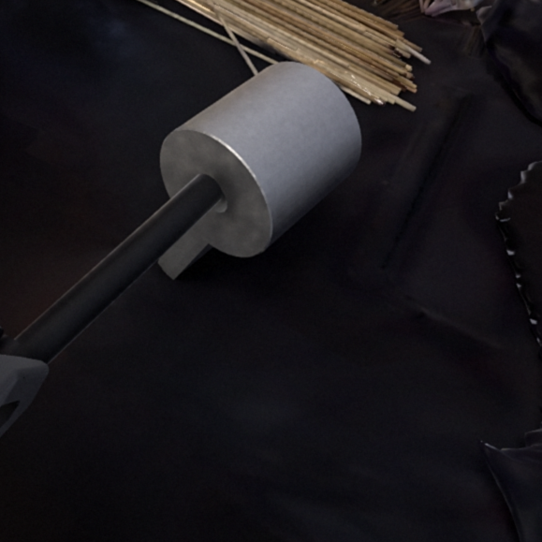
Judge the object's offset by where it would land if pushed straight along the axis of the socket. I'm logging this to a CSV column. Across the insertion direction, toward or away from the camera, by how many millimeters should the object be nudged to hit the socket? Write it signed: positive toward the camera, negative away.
-10
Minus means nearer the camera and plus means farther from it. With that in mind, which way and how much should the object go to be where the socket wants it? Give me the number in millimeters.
+10 mm
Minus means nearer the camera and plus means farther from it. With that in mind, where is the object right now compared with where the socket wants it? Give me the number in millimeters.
-10 mm
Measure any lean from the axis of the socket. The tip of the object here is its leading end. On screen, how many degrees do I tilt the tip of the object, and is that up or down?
4°, down
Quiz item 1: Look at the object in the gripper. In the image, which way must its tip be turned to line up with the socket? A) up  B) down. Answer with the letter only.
B
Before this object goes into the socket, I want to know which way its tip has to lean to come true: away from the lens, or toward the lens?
Toward the lens
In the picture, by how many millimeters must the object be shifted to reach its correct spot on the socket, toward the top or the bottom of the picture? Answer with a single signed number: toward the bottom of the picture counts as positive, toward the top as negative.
+3 mm
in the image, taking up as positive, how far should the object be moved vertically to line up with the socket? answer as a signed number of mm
-3 mm
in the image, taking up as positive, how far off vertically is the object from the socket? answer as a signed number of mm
+3 mm
